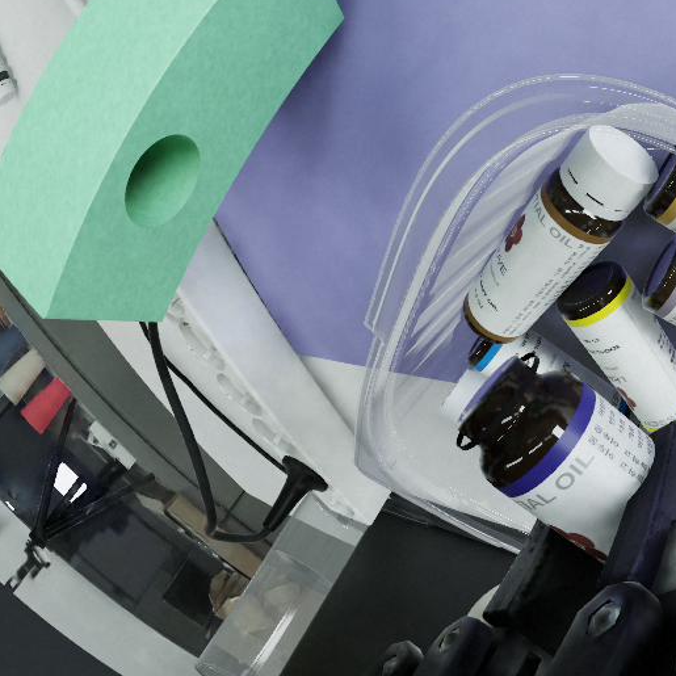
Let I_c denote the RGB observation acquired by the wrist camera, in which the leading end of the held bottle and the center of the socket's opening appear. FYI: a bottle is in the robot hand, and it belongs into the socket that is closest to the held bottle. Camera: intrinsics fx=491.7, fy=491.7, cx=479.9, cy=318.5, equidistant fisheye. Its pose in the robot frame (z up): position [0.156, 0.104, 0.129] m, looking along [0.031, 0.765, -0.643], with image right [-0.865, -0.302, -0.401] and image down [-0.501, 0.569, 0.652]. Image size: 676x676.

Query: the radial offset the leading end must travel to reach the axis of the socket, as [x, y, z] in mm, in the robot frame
[0.0, 11.3, -10.0]

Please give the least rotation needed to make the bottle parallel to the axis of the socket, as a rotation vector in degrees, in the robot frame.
[0, -4, 11]

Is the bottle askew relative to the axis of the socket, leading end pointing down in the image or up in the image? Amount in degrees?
Up, 9°

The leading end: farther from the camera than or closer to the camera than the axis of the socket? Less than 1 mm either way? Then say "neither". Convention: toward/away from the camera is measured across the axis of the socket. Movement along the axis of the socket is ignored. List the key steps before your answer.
Leading end at [485, 391], socket at [164, 182]
Gap along the axis ≈ 91.6 mm
Pushed straight in, it lands at [125, 167]
Its miss has a component of 40.7 px closer to the camera
Scale that way ≈ 2.72 px/mm
Offset = 40.7 / 2.72 = 15.0 mm
So: Closer

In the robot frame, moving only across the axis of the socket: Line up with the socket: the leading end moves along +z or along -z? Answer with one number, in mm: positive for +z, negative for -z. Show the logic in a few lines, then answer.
Move down in the image ≈ -2.0 mm, along [0.00, 0.56, 0.83]
Move farther from the camera ≈ 15.0 mm, along [0.00, 0.83, -0.56]
z: -2.0 × 0.83 + 15.0 × -0.56 = -10.1 mm
So: -10.1

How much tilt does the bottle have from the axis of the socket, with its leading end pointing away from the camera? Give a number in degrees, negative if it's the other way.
-7

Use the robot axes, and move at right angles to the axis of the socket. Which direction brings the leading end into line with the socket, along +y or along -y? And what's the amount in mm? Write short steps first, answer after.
Move down in the image ≈ -2.0 mm, along [0.00, 0.56, 0.83]
Move farther from the camera ≈ 15.0 mm, along [0.00, 0.83, -0.56]
y: -2.0 × 0.56 + 15.0 × 0.83 = 11.3 mm
So: +y, 11.3 mm
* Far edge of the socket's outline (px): [188, 198]
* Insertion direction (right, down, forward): [-0.87, -0.50, 0.03]
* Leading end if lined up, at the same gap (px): [488, 380]
